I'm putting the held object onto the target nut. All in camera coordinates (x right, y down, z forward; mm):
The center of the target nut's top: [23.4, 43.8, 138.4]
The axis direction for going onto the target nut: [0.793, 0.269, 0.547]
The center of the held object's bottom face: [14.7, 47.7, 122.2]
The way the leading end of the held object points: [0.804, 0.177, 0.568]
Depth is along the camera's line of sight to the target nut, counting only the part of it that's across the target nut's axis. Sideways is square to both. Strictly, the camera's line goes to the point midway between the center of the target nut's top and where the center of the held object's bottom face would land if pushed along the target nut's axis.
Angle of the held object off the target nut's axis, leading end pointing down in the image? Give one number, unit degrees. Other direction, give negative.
-5

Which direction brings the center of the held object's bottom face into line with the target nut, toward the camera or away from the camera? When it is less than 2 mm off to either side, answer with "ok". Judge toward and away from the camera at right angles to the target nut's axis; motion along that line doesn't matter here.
Away

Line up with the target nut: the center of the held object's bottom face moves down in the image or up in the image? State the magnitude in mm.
Up, 9.7 mm
